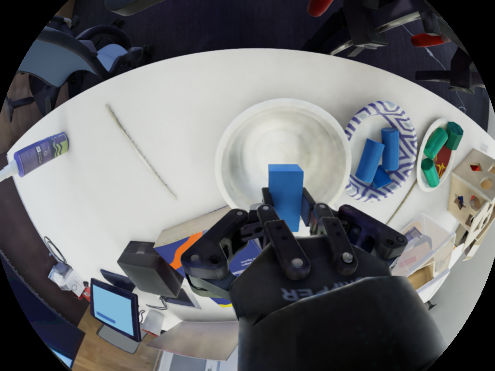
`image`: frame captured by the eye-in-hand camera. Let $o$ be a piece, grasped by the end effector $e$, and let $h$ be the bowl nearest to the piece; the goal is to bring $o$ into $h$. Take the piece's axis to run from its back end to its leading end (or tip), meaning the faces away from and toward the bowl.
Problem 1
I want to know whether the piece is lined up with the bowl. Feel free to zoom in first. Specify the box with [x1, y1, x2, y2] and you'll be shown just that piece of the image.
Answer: [160, 50, 410, 300]
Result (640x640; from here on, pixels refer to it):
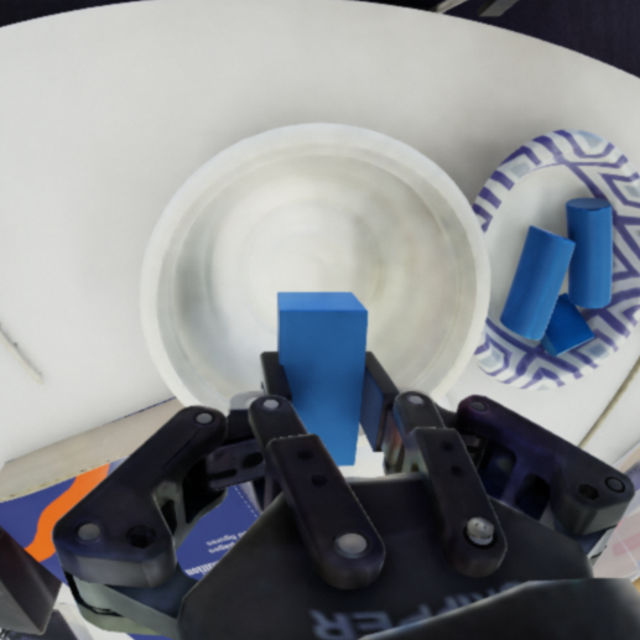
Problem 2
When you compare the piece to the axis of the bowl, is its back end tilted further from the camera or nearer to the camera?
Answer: nearer
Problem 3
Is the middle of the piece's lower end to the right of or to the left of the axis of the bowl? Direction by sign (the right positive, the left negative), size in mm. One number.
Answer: -9.5
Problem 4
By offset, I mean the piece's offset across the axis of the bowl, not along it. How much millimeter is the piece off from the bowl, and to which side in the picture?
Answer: 9.5 mm to the left
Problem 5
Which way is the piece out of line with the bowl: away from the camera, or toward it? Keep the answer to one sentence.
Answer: It is out of line away from the camera.
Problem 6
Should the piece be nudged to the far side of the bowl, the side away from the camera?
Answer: No
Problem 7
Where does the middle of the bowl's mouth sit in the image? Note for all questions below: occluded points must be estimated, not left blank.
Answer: [322, 313]
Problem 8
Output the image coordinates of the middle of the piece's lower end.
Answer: [313, 364]
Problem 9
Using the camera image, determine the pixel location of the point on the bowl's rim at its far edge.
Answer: [354, 438]
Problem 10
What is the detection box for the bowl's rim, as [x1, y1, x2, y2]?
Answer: [158, 145, 473, 444]
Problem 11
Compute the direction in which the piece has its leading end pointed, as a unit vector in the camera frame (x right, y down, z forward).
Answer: [0.09, -0.32, 0.94]
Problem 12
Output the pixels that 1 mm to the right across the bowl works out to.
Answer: 2.4
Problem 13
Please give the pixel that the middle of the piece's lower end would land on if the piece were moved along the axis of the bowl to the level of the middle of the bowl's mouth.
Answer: [309, 348]
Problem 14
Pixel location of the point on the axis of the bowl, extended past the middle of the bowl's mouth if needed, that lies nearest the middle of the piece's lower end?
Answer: [327, 327]
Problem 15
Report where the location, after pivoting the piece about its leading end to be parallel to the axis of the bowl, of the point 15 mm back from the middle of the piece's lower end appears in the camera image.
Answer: [317, 383]
